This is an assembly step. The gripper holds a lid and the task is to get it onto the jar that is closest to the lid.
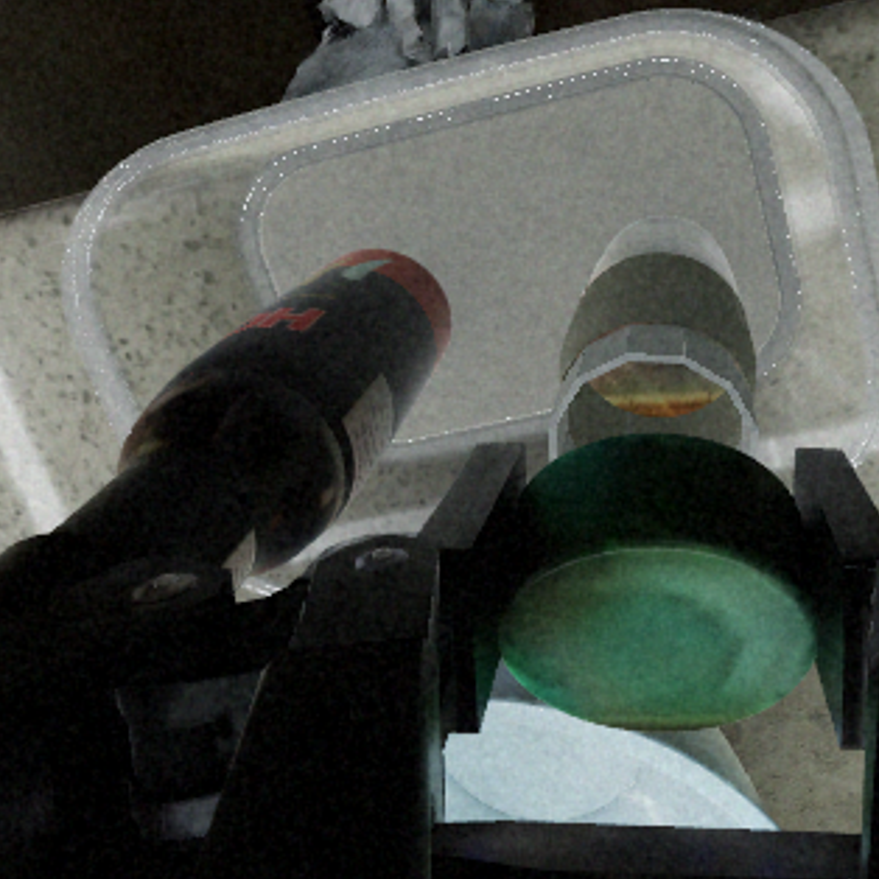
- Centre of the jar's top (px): [652, 450]
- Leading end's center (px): [655, 534]
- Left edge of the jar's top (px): [545, 445]
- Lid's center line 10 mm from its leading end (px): [655, 597]
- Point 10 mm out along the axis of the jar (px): [650, 482]
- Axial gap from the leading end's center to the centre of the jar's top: 25 mm
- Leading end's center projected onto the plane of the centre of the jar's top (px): [658, 445]
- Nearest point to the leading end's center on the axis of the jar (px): [647, 540]
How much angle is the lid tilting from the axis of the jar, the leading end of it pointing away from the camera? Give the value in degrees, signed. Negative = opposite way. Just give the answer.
-16
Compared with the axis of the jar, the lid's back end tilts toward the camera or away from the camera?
Away
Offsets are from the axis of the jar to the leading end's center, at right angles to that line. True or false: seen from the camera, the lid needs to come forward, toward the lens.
False
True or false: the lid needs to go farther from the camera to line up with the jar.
True
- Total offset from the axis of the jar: 1 mm
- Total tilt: 16°
